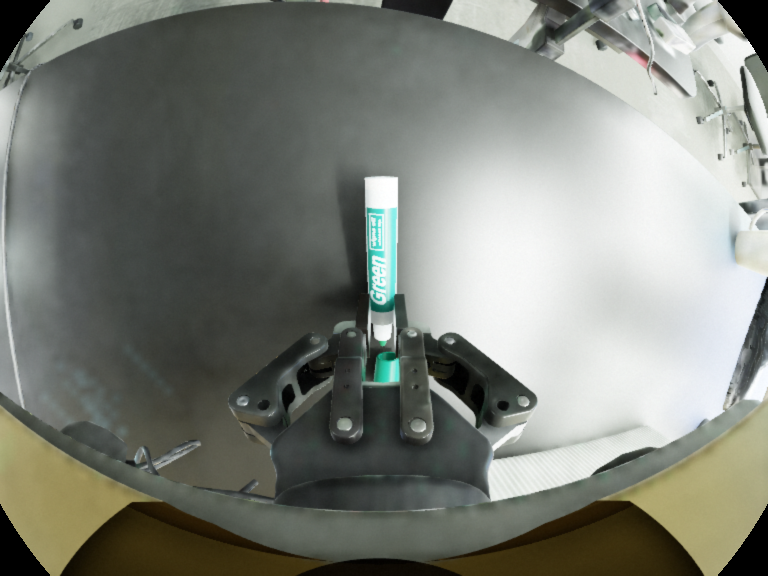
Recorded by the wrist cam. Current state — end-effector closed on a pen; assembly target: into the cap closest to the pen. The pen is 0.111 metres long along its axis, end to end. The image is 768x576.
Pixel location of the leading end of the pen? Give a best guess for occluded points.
(382, 345)
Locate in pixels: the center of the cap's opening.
(388, 356)
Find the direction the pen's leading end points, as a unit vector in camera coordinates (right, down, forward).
[0.01, 0.91, 0.41]
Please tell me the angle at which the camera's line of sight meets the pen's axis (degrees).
55
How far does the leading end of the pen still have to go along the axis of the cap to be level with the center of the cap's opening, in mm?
7 mm
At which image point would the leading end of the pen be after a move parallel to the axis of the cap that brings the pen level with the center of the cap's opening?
(382, 354)
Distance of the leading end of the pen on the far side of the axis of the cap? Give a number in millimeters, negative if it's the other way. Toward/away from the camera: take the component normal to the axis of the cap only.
3
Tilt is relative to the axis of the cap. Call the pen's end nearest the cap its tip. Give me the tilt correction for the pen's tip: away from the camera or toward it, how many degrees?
Toward the camera, 12°
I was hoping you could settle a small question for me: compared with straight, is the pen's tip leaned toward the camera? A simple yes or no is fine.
No
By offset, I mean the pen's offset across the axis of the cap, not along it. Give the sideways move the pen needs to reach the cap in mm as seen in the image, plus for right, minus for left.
+4 mm
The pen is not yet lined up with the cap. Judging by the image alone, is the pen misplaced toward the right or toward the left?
Toward the left
